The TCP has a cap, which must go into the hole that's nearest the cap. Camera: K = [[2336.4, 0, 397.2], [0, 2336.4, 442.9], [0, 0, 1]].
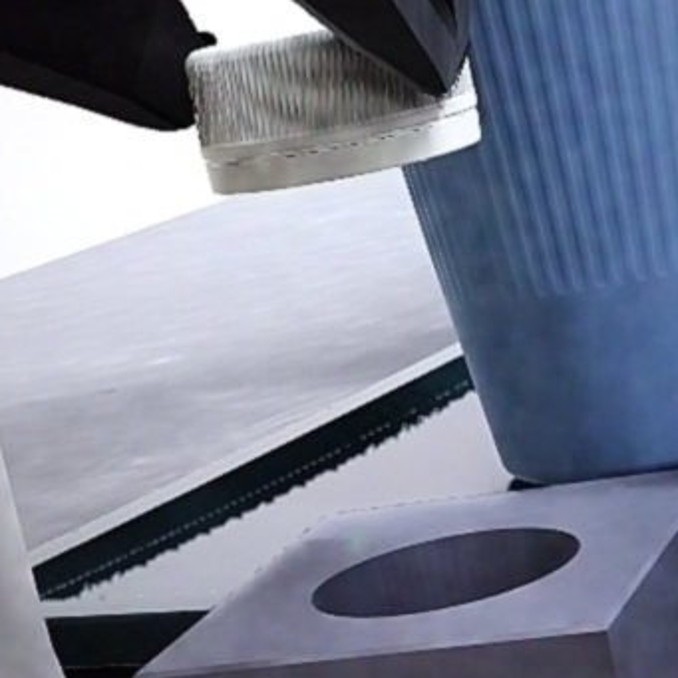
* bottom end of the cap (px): (346, 165)
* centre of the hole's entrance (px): (445, 570)
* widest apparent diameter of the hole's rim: 274 px
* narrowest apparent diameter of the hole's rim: 70 px
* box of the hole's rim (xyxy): [311, 528, 580, 617]
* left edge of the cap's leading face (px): (211, 192)
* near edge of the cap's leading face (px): (349, 177)
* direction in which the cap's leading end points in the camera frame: [0.19, 0.96, 0.21]
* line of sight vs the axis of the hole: 75°
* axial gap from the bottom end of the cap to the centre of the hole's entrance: 48.0 mm
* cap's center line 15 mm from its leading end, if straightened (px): (316, 28)
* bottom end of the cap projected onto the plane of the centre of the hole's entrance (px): (438, 582)

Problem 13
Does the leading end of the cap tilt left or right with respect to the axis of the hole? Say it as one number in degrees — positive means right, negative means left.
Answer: -1

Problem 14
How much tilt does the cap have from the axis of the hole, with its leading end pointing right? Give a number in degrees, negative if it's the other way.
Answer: -1

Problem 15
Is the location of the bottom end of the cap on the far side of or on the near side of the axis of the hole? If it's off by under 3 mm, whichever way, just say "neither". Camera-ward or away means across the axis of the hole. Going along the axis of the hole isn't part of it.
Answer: near side
